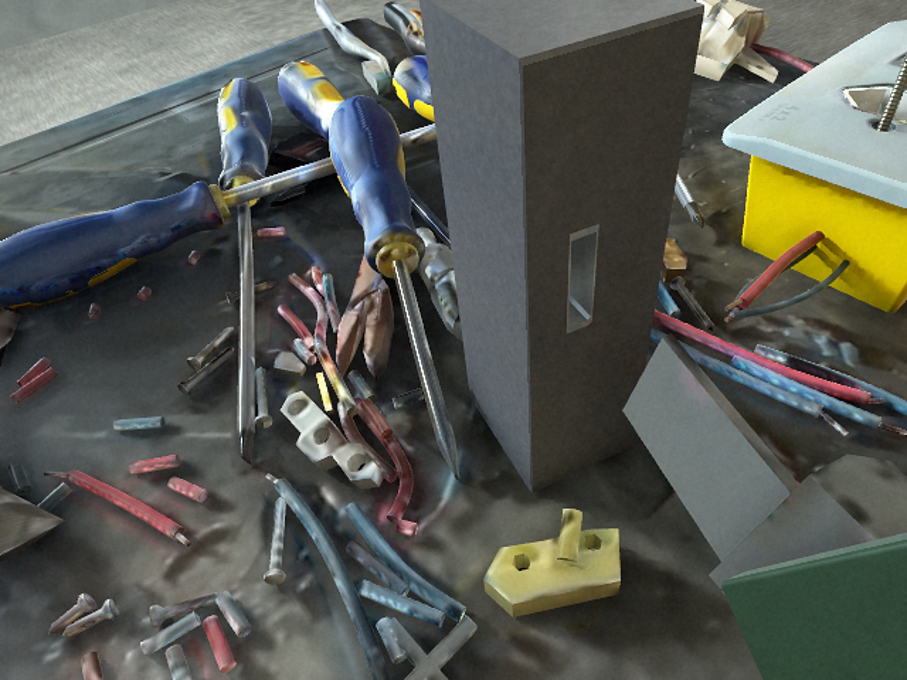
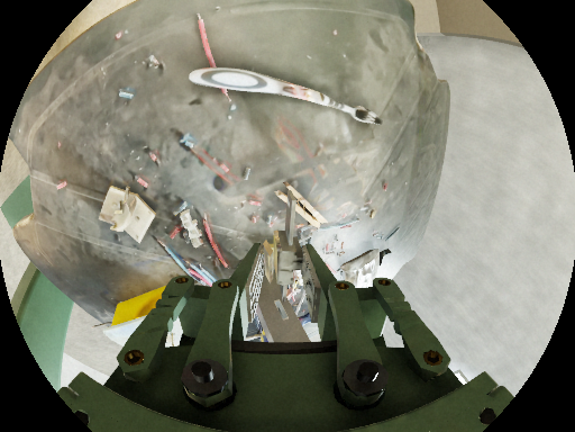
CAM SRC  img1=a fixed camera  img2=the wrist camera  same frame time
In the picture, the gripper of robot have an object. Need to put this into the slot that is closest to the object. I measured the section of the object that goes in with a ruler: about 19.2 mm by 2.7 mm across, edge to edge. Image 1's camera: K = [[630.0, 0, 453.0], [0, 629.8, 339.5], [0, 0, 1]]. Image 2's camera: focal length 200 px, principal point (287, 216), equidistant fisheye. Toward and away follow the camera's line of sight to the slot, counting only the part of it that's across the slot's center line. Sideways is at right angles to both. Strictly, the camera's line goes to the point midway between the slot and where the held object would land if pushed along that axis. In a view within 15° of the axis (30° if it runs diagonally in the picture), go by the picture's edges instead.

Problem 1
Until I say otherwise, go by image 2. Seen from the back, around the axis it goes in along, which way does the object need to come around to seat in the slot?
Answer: Counterclockwise
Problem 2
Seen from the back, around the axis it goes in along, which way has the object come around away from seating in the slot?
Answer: Clockwise
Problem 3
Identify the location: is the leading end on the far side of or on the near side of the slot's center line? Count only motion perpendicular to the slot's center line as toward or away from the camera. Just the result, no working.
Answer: Far side
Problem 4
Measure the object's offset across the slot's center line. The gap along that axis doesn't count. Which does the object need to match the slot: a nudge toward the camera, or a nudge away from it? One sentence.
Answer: It needs a nudge toward the camera.
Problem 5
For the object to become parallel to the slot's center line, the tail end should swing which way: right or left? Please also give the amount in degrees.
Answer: 0°
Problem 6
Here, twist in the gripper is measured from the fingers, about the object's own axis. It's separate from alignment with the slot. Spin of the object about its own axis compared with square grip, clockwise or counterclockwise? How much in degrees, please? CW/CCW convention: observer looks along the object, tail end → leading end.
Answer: Counterclockwise, 9°
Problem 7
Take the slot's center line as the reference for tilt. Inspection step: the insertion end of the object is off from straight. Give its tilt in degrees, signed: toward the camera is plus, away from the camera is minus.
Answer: 6°
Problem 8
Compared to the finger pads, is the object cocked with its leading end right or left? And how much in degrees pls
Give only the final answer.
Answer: Left, 2°
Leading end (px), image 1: (644, 372)
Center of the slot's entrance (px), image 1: (581, 282)
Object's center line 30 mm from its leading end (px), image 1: (764, 523)
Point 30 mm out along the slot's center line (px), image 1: (683, 384)
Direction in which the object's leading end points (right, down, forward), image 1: [-0.39, -0.69, 0.61]
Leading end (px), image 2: (282, 294)
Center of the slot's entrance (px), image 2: (281, 309)
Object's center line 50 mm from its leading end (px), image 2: (285, 253)
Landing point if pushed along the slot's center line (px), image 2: (281, 306)
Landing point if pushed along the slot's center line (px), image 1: (572, 297)
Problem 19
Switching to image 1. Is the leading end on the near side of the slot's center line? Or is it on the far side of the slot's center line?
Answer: Far side
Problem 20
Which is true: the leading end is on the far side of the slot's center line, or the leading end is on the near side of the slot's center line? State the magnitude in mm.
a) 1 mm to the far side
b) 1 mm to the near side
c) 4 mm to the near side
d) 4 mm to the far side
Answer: a
